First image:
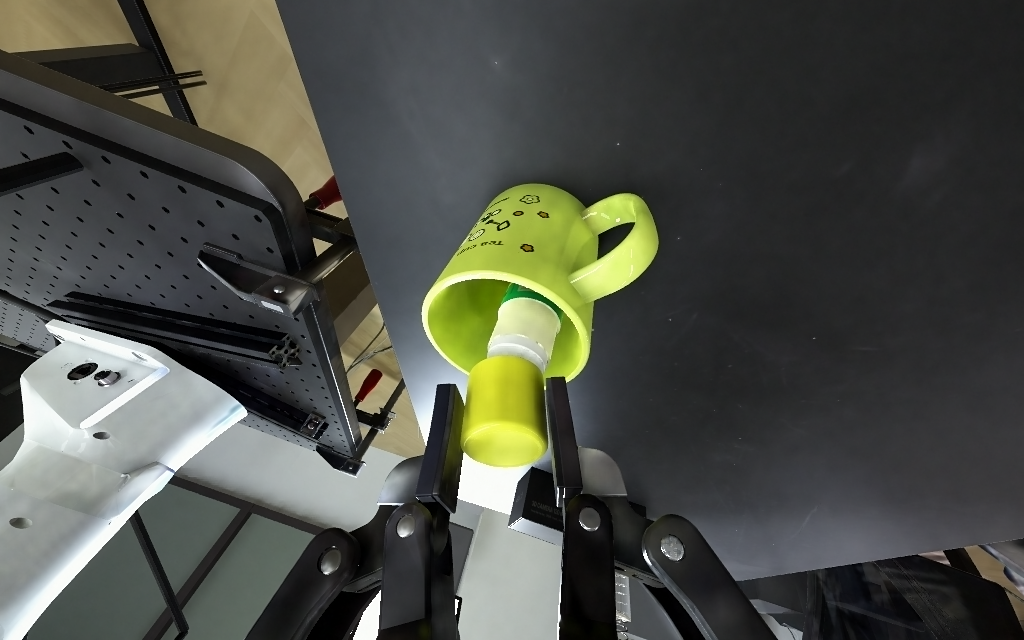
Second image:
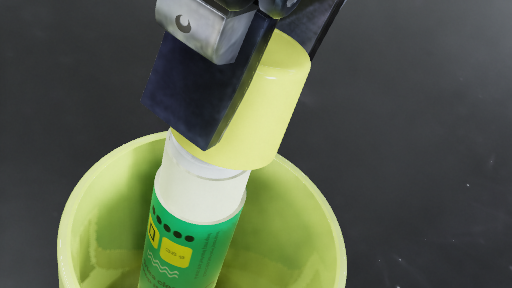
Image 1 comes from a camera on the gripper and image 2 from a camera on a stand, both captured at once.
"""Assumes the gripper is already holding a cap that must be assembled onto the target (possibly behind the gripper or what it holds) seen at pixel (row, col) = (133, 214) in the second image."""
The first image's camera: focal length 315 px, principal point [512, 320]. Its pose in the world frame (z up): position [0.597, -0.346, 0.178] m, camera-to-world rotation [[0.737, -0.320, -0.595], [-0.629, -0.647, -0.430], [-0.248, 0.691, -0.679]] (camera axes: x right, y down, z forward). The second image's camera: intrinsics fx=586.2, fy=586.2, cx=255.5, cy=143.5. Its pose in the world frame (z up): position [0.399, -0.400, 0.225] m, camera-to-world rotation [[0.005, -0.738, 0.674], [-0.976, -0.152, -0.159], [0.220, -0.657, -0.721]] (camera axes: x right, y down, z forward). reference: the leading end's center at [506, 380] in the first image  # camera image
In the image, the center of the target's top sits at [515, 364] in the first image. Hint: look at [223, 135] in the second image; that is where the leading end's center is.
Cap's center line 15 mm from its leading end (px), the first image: [505, 412]
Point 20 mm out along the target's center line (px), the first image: [502, 407]
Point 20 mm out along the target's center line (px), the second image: [227, 82]
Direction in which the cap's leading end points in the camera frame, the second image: [-0.31, 0.79, 0.52]
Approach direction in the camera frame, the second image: [-0.22, 0.66, 0.72]
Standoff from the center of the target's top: 0.51 cm
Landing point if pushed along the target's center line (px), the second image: [220, 147]
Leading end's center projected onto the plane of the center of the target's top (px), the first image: [509, 370]
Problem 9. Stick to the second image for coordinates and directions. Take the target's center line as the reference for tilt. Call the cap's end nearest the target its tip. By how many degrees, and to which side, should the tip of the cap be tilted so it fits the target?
3° to the right
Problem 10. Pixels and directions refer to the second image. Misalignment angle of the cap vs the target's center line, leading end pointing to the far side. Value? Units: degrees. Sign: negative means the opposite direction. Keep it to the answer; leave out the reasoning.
-14
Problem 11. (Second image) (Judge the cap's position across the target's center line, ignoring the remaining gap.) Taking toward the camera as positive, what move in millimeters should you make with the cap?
-4.8 mm
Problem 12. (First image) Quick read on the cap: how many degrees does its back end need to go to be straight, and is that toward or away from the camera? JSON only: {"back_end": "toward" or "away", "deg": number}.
{"back_end": "away", "deg": 7}
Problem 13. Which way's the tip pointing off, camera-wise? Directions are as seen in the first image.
Away from the camera.
